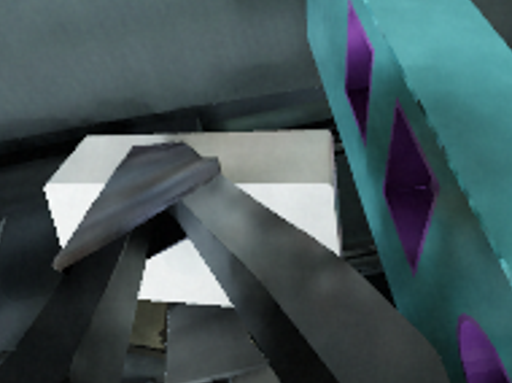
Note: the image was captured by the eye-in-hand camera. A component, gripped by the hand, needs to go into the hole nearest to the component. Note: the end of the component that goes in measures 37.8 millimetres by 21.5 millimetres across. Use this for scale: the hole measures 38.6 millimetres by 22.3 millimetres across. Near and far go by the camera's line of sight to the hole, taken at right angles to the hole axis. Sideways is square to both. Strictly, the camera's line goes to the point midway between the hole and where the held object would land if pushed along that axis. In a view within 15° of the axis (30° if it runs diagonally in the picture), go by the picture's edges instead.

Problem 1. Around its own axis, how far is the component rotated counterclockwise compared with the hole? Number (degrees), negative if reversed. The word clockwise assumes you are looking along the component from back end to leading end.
21
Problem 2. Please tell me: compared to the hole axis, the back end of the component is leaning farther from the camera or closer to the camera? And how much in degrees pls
Farther, 9 deg
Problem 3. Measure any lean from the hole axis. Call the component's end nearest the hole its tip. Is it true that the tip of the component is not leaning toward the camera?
No
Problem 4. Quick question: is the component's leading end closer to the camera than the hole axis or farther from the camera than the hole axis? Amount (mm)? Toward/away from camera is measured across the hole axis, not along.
Can't tell exactly from this view: probably between 9.0 mm closer and 2.0 mm farther. A closer look or another angle would help.
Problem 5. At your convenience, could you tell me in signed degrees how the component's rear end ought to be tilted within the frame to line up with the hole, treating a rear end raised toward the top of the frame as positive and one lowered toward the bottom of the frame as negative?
-10°
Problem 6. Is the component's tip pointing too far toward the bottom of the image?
Yes
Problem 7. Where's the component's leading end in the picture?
(340, 220)
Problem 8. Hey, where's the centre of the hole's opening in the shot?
(405, 190)
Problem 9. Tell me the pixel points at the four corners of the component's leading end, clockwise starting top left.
(336, 131), (342, 246), (345, 315), (338, 187)
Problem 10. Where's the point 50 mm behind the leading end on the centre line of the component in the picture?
(150, 213)
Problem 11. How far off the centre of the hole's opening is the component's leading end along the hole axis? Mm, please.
17.5 mm
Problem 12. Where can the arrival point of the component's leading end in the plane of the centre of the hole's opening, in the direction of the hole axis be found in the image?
(411, 210)
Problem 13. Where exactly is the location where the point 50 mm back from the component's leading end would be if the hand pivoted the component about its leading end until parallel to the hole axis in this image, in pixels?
(140, 250)
